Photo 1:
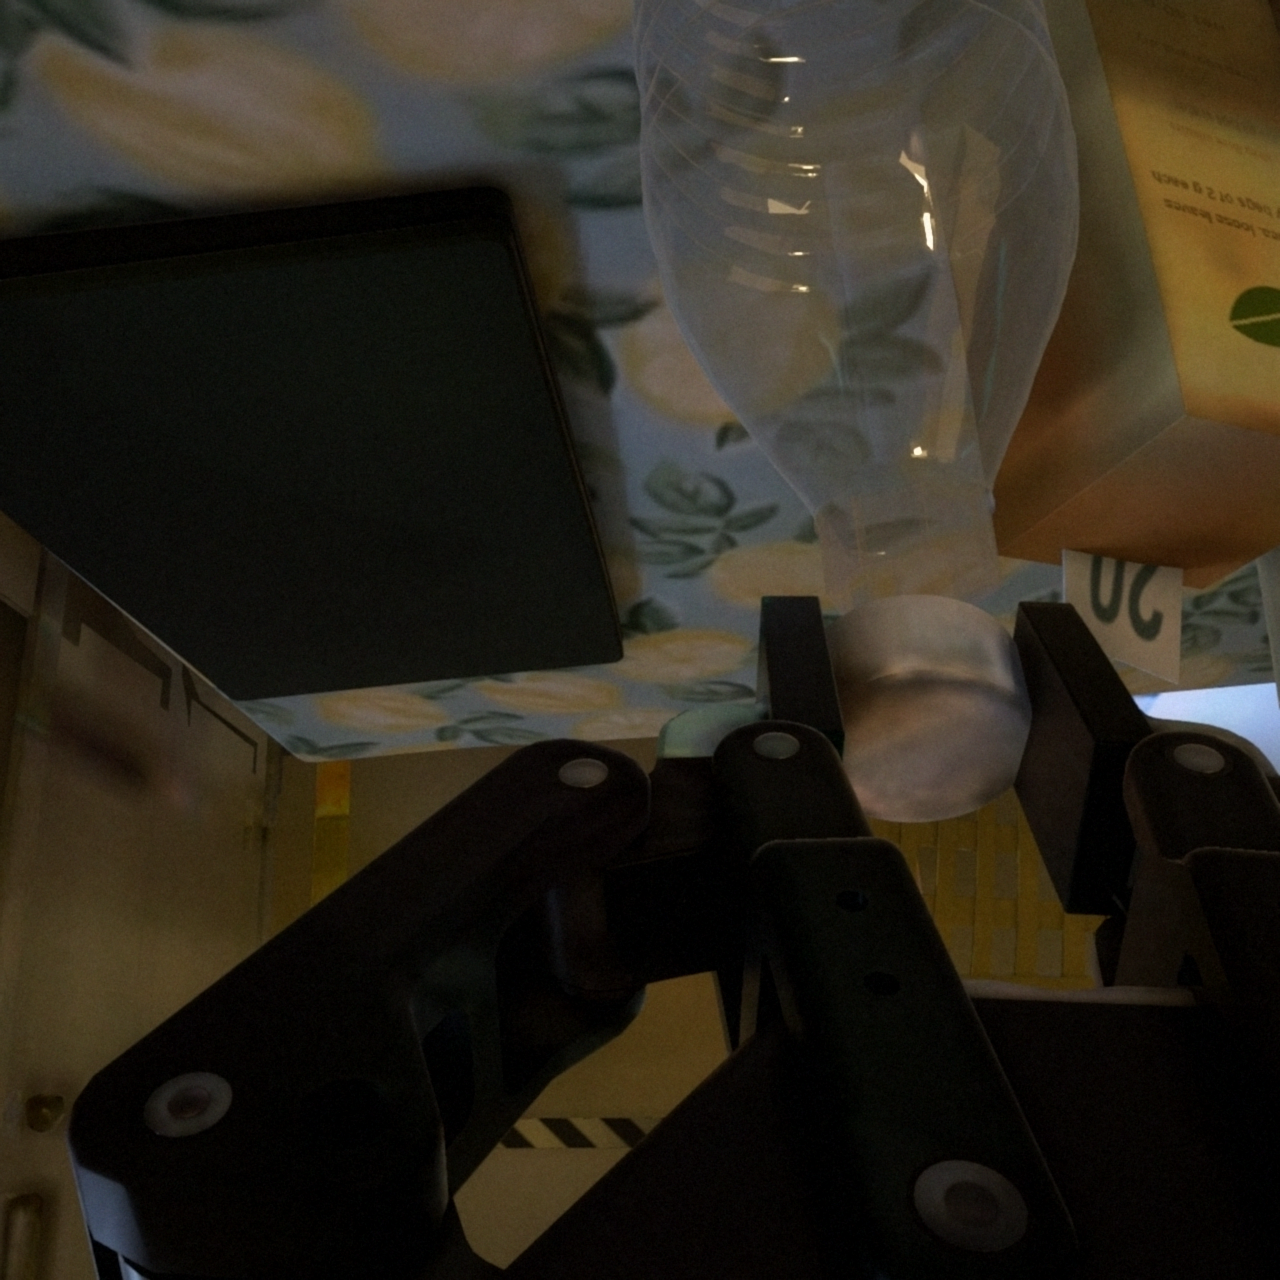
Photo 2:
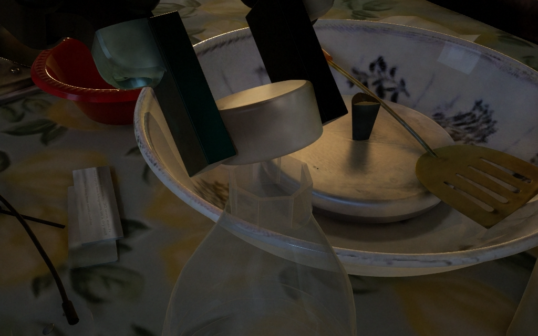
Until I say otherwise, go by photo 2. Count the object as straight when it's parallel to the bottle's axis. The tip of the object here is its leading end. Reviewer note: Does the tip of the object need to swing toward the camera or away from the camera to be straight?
The tip needs to swing 19° away from the camera.
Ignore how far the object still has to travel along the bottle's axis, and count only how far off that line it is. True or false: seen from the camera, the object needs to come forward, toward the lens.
False
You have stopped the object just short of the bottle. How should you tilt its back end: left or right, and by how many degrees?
Right, 17°
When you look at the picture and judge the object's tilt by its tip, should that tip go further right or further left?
The tip should go further left.
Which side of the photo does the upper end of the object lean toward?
The left.
